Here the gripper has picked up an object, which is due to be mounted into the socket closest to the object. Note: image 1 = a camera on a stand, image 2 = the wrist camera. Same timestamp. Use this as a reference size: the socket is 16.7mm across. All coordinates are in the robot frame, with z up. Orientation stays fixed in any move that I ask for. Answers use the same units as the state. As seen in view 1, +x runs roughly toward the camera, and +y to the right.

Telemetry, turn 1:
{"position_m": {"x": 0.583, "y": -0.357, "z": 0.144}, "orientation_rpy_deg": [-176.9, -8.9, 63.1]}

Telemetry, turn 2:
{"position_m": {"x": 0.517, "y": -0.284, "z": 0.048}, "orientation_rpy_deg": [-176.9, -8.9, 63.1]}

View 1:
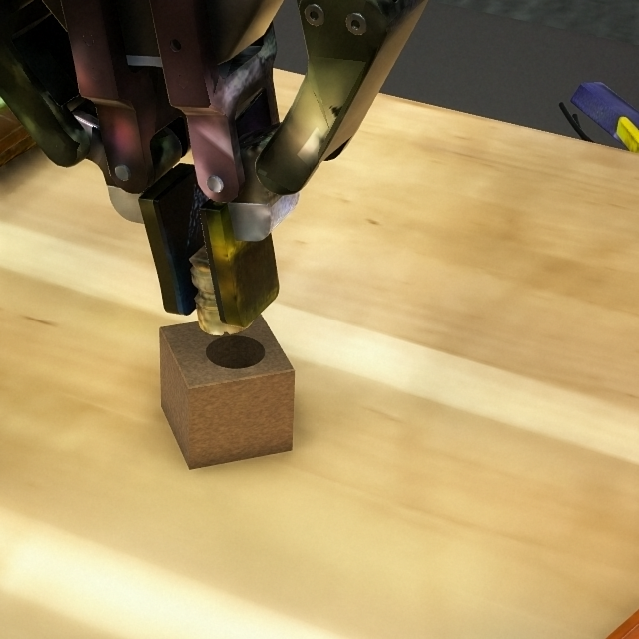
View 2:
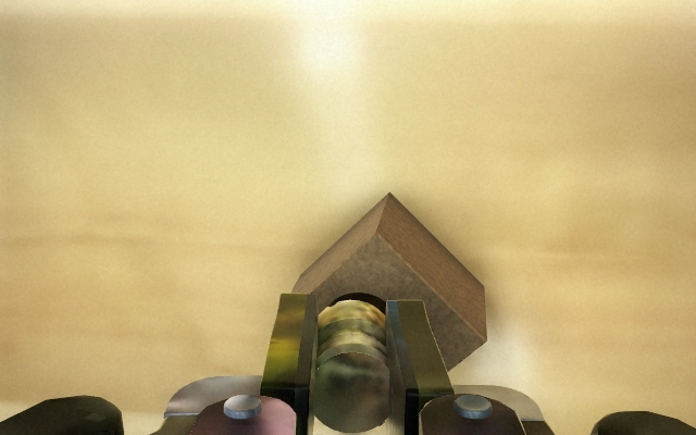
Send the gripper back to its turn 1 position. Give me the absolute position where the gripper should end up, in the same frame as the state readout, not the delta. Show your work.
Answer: Now at {"x": 0.517, "y": -0.284, "z": 0.048}
Move by {"x": 0.066, "y": -0.073, "z": 0.096}
x: 0.517 + 0.066 = 0.583
y: -0.284 - 0.073 = -0.357
z: 0.048 + 0.096 = 0.144
Answer: {"x": 0.583, "y": -0.357, "z": 0.144}

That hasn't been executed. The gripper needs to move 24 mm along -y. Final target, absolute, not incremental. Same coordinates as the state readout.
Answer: {"x": 0.517, "y": -0.308, "z": 0.048}
